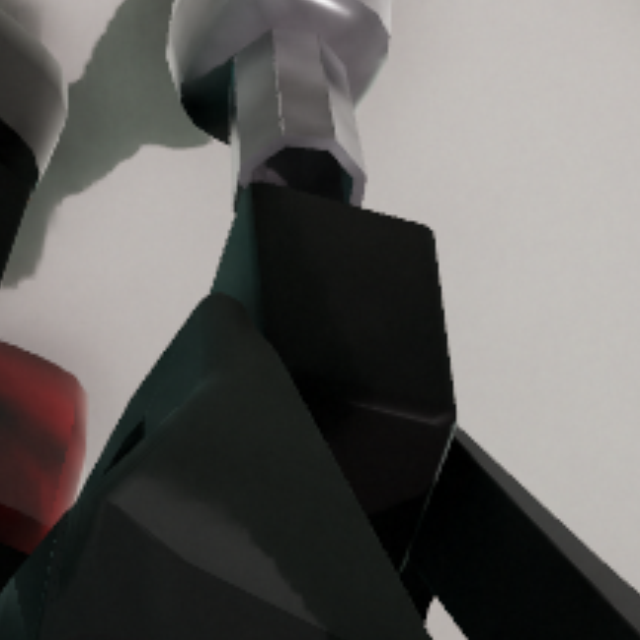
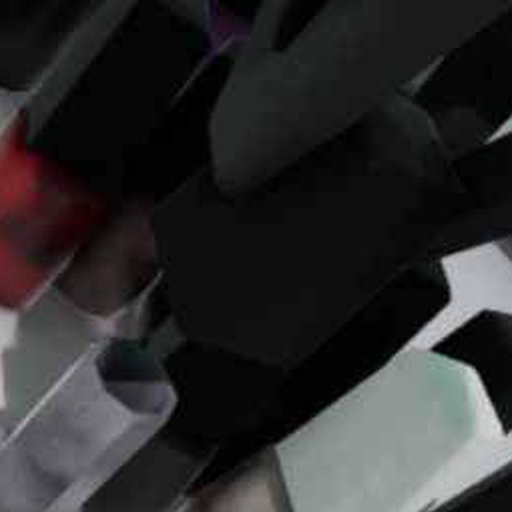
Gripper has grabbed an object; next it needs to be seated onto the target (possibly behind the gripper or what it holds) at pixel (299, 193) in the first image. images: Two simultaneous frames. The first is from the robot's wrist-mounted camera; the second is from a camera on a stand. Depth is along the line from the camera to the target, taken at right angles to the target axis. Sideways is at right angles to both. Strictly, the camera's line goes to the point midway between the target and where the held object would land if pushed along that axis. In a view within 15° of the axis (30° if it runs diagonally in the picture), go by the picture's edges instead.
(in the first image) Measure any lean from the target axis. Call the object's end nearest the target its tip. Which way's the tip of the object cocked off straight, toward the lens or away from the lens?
Away
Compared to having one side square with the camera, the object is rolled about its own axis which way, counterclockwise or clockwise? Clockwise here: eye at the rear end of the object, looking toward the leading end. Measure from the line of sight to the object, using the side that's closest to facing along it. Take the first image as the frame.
Clockwise
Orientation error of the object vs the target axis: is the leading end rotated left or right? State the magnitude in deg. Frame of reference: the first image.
0°
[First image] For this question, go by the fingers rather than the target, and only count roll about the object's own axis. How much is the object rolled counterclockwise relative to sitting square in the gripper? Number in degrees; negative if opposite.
15
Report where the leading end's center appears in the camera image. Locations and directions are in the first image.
(313, 291)
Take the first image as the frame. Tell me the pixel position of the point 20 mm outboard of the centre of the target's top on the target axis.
(311, 295)
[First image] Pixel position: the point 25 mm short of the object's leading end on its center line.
(329, 438)
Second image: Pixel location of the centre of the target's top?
(132, 379)
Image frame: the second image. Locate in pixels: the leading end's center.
(221, 290)
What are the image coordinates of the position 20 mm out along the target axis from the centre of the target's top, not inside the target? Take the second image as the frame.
(219, 287)
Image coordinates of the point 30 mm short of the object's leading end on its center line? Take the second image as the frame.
(398, 137)
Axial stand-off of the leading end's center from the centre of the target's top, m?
0.0200 m
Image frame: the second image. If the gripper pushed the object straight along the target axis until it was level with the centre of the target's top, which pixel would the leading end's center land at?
(133, 382)
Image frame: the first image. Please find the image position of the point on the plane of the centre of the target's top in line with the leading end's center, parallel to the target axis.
(301, 189)
